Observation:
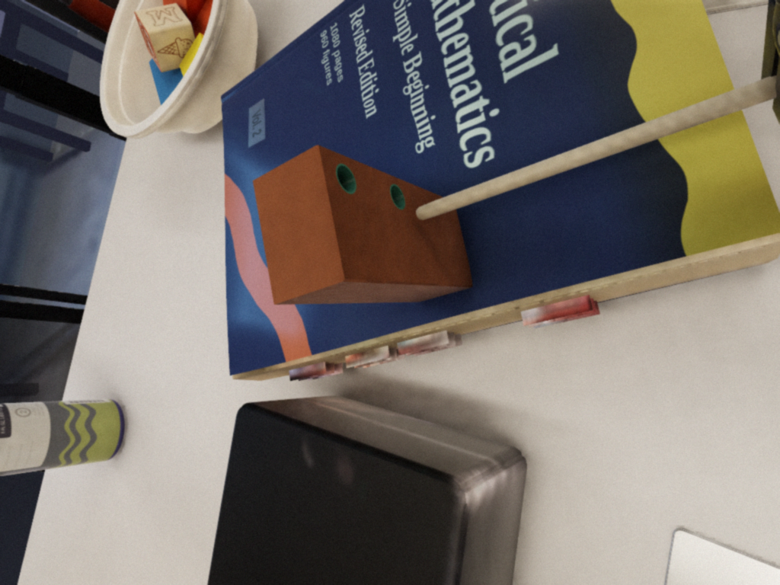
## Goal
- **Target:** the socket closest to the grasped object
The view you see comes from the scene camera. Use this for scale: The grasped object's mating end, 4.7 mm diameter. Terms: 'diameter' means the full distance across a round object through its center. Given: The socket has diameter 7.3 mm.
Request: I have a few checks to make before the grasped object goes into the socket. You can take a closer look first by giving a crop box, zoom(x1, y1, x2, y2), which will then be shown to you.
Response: zoom(370, 170, 480, 280)
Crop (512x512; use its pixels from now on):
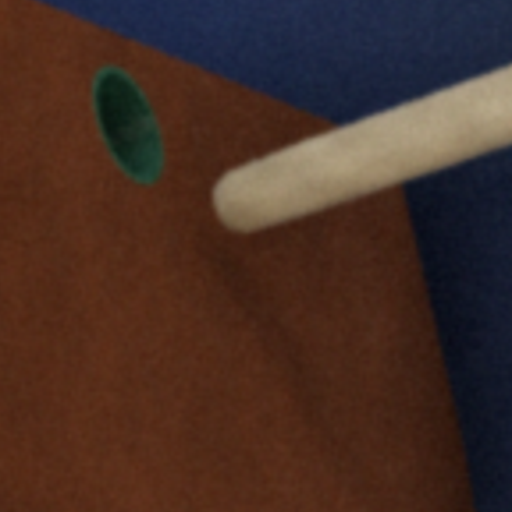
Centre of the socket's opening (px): (128, 125)
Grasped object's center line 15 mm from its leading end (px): (428, 134)
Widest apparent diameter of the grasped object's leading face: 64 px
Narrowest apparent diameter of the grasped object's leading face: 22 px
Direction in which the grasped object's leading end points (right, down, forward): [-0.86, 0.24, 0.45]
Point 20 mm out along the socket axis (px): (397, 11)
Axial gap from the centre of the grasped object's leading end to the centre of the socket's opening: 2 mm
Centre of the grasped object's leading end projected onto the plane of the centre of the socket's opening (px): (196, 218)
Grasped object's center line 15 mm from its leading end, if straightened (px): (422, 130)
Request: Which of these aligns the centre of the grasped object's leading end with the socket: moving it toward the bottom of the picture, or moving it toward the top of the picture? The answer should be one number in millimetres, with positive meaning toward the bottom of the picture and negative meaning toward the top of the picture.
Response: -7
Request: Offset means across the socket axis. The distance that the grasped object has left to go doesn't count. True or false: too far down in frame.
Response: True
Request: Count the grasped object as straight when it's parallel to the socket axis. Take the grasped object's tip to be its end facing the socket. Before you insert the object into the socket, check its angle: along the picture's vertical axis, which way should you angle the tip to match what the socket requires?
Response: Down
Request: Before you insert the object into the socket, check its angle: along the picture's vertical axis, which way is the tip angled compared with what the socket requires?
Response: Up
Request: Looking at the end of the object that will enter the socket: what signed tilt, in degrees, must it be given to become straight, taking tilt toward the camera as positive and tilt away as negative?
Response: -4°
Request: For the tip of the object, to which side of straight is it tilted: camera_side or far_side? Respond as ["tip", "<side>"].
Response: ["tip", "camera_side"]
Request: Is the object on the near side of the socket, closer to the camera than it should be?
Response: No
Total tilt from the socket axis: 4 degrees
